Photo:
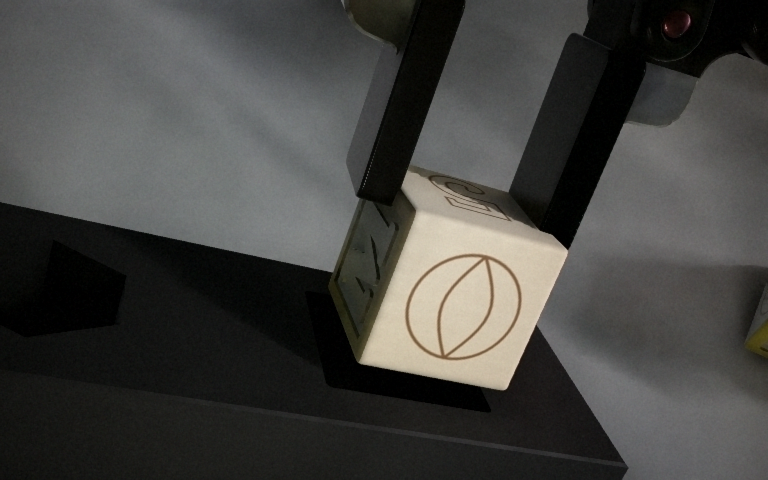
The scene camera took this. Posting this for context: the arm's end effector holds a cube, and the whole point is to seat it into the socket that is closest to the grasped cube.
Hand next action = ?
Swing the cube's tail end 4° toward the viewer, pivoting on its leading end. Shift the cube 3 mm to the left and 1 mm toward the viewer. Then slide it straight in.

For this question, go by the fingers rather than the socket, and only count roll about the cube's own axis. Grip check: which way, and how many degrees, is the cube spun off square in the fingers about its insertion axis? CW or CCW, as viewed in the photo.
CCW 6°

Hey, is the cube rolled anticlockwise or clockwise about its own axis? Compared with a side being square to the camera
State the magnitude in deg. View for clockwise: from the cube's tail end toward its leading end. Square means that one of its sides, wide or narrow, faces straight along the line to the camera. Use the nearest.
Anticlockwise, 26°

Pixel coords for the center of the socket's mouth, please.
(393, 348)

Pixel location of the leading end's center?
(412, 338)

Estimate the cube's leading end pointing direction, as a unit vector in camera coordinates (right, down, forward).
[-0.34, 0.89, 0.32]

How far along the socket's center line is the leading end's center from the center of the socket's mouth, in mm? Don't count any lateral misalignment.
3 mm

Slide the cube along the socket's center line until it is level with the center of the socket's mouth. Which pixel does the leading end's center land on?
(406, 351)
